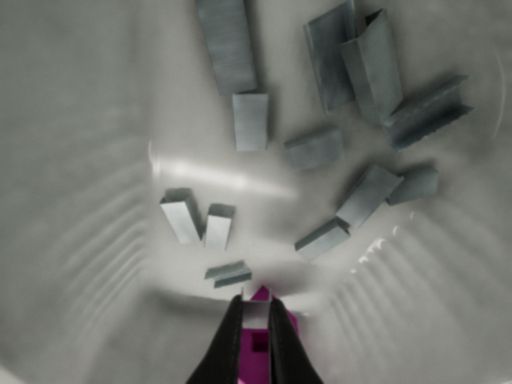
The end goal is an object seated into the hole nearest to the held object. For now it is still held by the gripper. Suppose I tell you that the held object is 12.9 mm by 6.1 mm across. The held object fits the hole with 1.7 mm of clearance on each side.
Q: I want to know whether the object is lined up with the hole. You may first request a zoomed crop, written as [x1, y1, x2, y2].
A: [200, 284, 300, 384]
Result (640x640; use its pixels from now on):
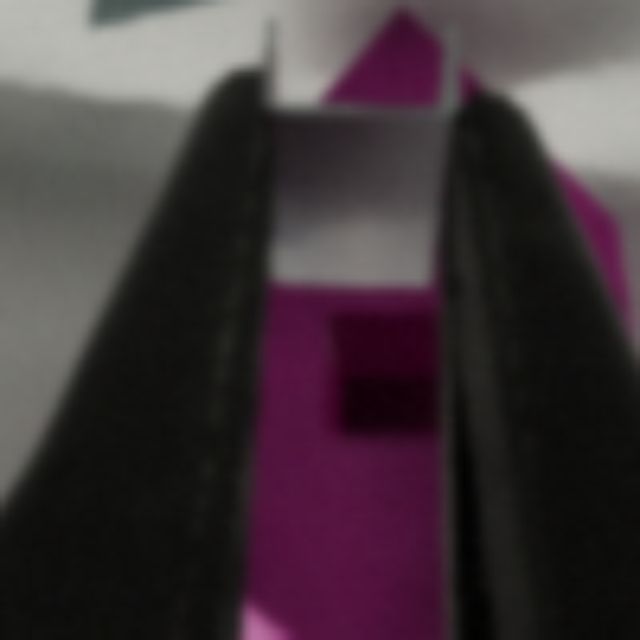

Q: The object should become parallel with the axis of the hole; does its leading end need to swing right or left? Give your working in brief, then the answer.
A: Leading end at (353, 241)
20 mm back along its center line: (358, 126)
If it were straight, that would be at (331, 121)
The difference has a component of 26.0 px right
At about 14.12 px/mm, that's 26.0 / 14.12 = 1.8 mm
Its rear end leans asin(1.8 / 20) = 5° that way, so its leading end points left
So: right

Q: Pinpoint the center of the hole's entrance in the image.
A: (411, 370)

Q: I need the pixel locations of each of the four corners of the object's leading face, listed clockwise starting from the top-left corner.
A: (276, 198), (432, 202), (435, 287), (271, 283)

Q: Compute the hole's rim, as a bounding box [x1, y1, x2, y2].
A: [323, 309, 502, 434]

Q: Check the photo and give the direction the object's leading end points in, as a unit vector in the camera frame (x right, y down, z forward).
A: [-0.02, 0.81, 0.59]

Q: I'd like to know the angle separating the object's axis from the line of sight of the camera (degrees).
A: 20°

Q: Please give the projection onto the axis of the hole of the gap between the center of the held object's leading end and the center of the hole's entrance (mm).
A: 28.7 mm

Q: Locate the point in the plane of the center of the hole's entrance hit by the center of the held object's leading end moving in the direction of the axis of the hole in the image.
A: (378, 373)
